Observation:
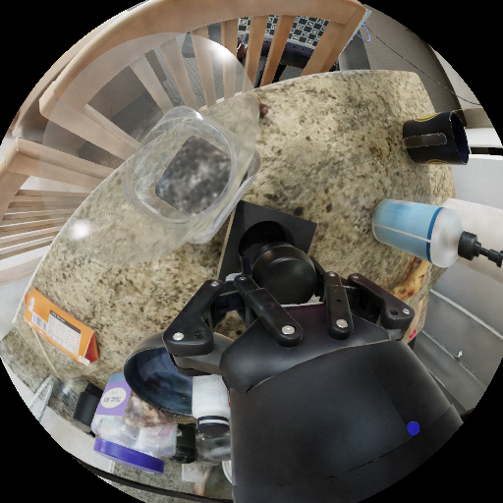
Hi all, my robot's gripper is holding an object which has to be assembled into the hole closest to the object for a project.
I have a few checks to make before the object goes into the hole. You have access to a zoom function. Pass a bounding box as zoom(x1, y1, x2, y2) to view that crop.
zoom(180, 160, 340, 320)
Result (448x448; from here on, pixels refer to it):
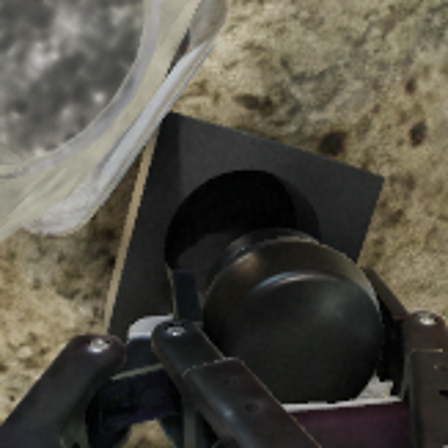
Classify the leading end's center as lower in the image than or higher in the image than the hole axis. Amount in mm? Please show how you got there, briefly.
Leading end at (272, 295), hole at (245, 250)
Gap along the axis ≈ 2.7 mm
Pushed straight in, it lands at (270, 292)
Its miss has a component of 43.3 px toward the bottom of the picture
Scale that way ≈ 2.84 px/mm
Offset = 43.3 / 2.84 = 15.2 mm
So: lower, 15.2 mm
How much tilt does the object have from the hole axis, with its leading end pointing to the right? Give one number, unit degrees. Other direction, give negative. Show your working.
Leading end at (272, 295)
30 mm back along its center line: (291, 332)
If it were straight, that would be at (301, 332)
The difference has a component of 9.9 px to the left
At about 3.33 px/mm, that's 9.9 / 3.33 = 3.0 mm
Its back end leans asin(3.0 / 30) = 6° that way, so its leading end points to the right
So: +6
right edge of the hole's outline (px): (321, 247)
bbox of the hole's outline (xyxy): [164, 169, 321, 324]
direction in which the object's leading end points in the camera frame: [-0.05, -0.28, 0.96]
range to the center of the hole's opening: 17.3 cm
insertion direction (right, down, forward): [-0.15, -0.29, 0.95]
